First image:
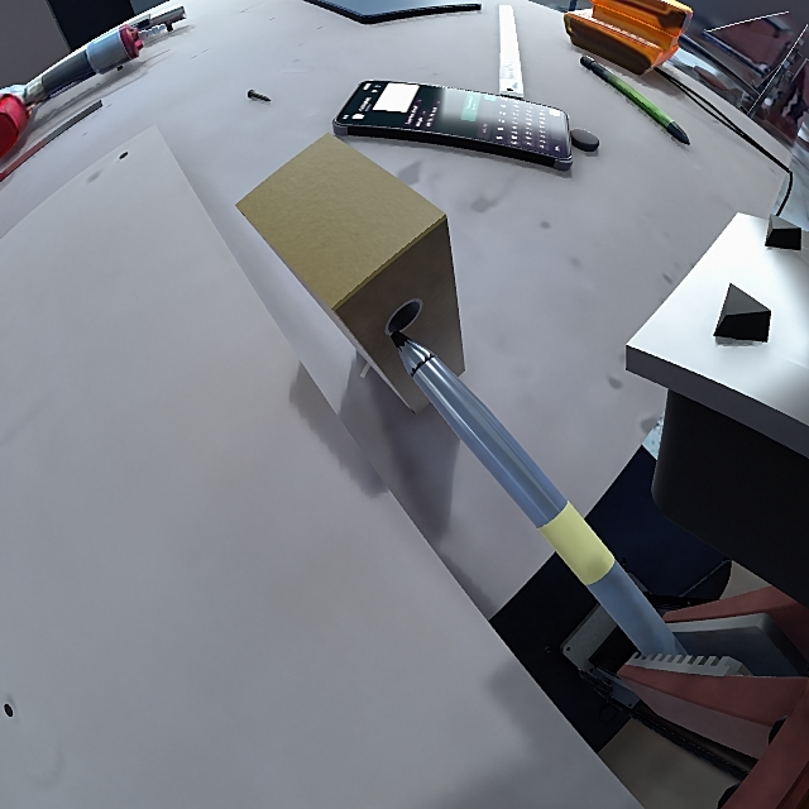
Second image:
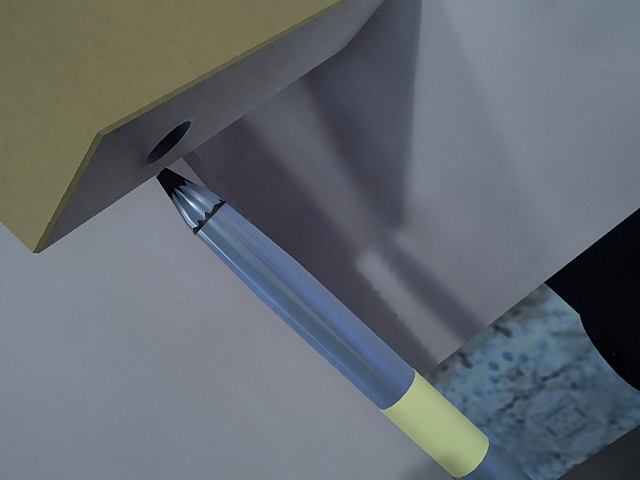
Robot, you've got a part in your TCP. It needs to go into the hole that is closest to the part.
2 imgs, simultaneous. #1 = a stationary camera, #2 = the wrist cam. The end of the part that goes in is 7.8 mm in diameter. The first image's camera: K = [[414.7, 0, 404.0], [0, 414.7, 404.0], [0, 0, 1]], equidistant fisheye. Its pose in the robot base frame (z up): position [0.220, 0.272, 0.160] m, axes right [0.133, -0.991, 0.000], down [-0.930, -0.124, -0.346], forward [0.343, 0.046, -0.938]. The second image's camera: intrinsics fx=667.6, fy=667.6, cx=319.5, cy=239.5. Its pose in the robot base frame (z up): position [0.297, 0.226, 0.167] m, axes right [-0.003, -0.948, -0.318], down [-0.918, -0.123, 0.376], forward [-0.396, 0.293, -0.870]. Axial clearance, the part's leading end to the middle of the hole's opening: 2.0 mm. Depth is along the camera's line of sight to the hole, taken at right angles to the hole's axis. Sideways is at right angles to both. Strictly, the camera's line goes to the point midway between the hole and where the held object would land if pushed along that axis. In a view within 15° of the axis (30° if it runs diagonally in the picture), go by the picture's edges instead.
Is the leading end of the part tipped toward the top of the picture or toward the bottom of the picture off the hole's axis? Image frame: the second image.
Down

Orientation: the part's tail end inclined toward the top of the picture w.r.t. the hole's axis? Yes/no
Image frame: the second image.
Yes

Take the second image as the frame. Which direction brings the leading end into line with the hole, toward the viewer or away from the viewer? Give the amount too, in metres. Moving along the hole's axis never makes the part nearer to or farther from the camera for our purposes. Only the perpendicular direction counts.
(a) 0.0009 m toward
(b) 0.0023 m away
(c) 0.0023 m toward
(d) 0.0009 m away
c

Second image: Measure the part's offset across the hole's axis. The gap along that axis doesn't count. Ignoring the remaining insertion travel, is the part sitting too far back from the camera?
Yes.

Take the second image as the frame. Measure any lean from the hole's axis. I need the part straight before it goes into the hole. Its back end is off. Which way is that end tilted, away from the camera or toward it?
Away from the camera.

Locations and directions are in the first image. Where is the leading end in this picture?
[394, 333]

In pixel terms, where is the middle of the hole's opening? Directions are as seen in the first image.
[404, 317]

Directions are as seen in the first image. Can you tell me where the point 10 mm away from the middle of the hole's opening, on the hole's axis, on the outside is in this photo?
[433, 347]

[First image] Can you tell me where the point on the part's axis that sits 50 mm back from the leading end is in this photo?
[547, 509]

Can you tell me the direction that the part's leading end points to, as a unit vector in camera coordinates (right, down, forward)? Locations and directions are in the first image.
[-0.64, -0.74, 0.19]

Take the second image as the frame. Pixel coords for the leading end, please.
[161, 172]

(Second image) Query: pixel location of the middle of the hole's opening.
[168, 143]

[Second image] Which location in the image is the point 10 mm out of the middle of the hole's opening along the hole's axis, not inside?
[215, 189]

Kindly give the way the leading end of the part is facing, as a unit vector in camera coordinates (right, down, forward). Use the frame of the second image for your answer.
[-0.72, -0.68, -0.12]

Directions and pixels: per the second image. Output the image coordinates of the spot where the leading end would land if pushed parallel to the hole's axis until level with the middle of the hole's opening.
[151, 163]

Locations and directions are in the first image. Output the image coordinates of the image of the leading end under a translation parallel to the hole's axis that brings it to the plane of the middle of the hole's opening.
[388, 327]

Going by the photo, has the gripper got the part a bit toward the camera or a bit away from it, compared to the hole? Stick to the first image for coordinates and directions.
A bit toward the camera, 1.9 mm.

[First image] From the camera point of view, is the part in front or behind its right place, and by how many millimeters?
In front, 1.9 mm
